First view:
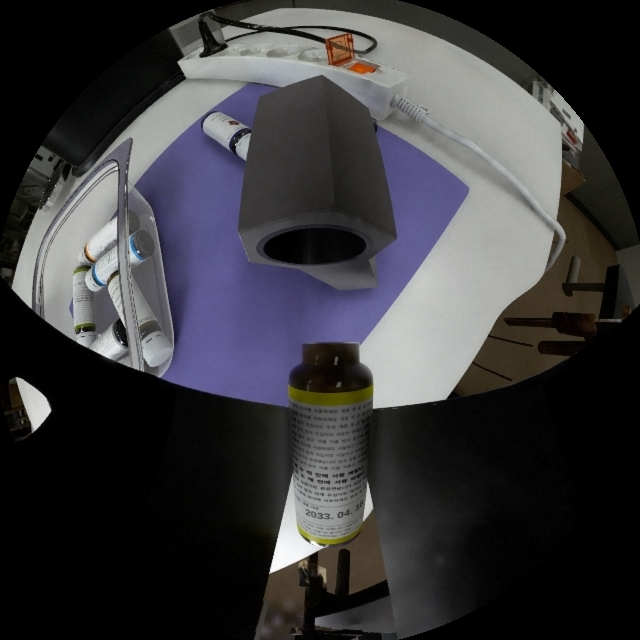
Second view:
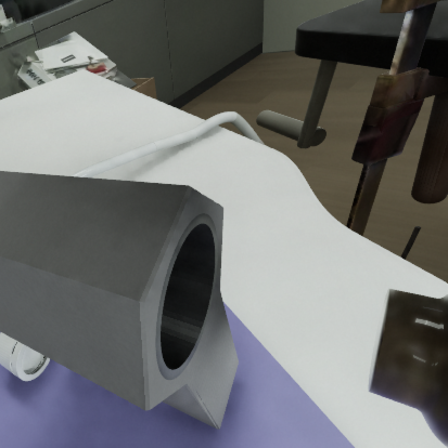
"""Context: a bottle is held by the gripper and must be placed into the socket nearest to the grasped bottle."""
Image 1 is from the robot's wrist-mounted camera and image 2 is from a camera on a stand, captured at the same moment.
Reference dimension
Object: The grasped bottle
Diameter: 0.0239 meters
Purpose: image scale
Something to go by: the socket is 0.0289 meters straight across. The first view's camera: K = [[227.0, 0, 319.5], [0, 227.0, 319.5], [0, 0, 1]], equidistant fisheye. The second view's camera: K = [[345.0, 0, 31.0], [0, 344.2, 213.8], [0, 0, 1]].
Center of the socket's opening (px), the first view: (314, 249)
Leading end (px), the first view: (330, 343)
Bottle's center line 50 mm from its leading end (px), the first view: (330, 490)
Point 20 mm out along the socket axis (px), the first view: (317, 320)
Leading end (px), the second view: (378, 339)
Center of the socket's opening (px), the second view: (191, 295)
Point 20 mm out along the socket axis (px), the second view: (323, 333)
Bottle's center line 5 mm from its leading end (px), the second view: (427, 353)
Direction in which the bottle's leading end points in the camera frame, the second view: [-0.71, -0.15, 0.69]
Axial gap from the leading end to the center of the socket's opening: 26.3 mm
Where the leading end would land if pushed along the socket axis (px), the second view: (197, 290)
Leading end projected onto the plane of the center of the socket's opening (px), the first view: (326, 251)
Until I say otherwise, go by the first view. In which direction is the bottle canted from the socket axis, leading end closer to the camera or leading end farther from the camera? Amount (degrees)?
Farther, 1°
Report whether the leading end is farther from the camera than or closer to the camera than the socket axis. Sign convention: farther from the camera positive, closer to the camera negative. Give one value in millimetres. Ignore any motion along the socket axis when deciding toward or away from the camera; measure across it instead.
1.7
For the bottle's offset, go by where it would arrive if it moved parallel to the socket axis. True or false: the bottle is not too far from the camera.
False
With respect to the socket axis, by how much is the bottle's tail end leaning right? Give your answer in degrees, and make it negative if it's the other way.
-2
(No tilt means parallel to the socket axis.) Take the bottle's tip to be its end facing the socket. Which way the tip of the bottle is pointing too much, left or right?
It points too much to the right.
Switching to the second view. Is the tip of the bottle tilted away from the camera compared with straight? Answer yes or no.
yes
